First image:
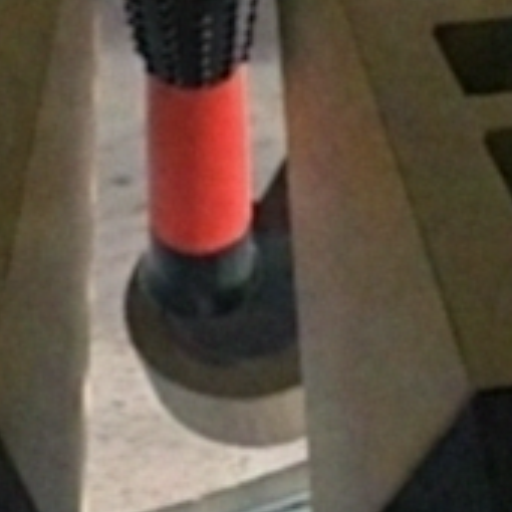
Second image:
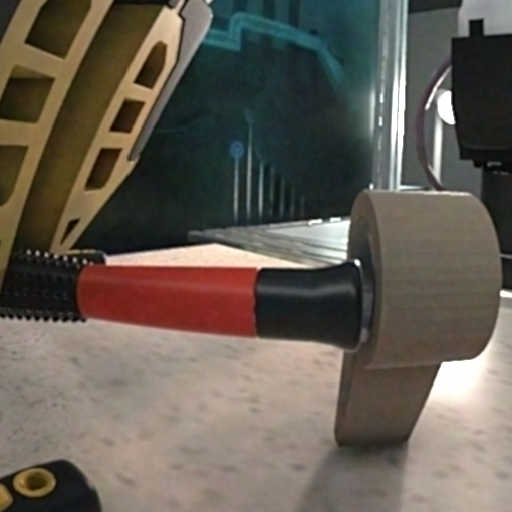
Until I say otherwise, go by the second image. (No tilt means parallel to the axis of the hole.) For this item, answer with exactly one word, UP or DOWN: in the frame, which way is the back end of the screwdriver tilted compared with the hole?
UP
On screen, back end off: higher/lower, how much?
Higher, 2°
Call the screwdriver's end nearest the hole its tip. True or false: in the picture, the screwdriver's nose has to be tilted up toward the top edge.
True
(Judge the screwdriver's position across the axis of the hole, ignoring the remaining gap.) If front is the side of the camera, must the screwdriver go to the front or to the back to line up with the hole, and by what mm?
To the back, 4.4 mm.
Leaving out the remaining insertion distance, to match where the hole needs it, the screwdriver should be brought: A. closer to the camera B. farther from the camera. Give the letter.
B
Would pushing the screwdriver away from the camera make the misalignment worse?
No
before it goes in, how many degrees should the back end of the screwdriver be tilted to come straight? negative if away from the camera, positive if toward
+7°
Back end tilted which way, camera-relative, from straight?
Away from the camera.
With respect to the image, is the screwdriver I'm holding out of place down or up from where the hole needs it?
down
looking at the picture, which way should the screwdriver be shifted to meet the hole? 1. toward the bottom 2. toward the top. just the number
2
